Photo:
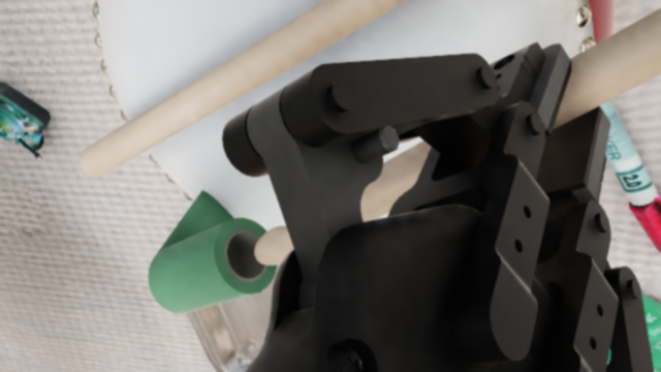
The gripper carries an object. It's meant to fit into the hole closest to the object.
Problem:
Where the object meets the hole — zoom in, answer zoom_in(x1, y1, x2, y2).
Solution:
zoom_in(200, 190, 310, 300)
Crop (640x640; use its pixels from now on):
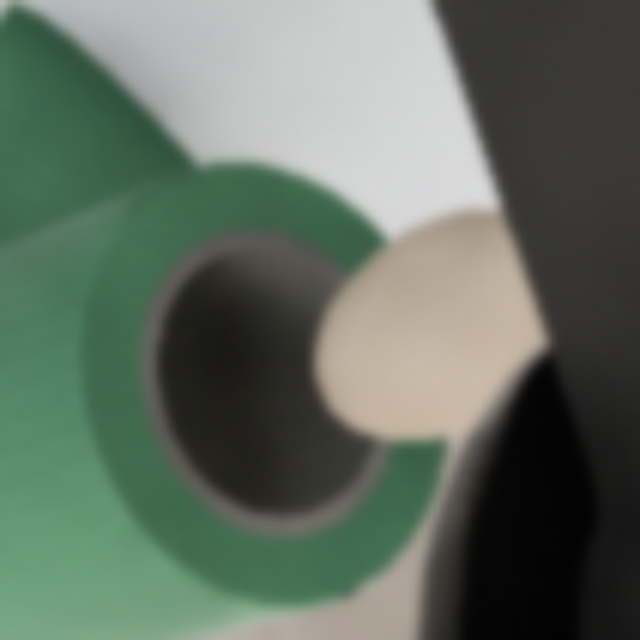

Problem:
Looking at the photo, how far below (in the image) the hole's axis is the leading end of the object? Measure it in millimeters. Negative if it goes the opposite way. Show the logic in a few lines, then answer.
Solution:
Leading end at (341, 385), hole at (271, 381)
Gap along the axis ≈ 9.0 mm
Pushed straight in, it lands at (261, 413)
Its miss has a component of 27.1 px down in the image
Scale that way ≈ 14.98 px/mm
Offset = 27.1 / 14.98 = 1.8 mm
So: 1.8

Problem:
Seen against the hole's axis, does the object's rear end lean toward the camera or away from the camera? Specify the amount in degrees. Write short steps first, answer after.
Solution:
If it were straight, the object would be seen about 38° from end-on
It's seen about 51° from end-on
Its rear end leans 51 - 38 = 13° away from the camera, so its leading end points toward the camera
So: away, 13 degrees

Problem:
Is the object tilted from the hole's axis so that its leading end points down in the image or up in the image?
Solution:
down

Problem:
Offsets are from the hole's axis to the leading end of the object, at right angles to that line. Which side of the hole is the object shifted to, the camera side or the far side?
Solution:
The camera side, 1.7 mm.

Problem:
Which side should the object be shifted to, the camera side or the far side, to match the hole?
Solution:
The far side, 1.7 mm.

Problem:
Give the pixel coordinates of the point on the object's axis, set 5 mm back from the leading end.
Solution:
(395, 356)

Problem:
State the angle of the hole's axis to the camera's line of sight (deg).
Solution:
37 degrees

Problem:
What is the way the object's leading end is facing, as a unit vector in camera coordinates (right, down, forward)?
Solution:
[-0.75, 0.43, 0.50]

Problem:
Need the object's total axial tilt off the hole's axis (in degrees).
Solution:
15 degrees
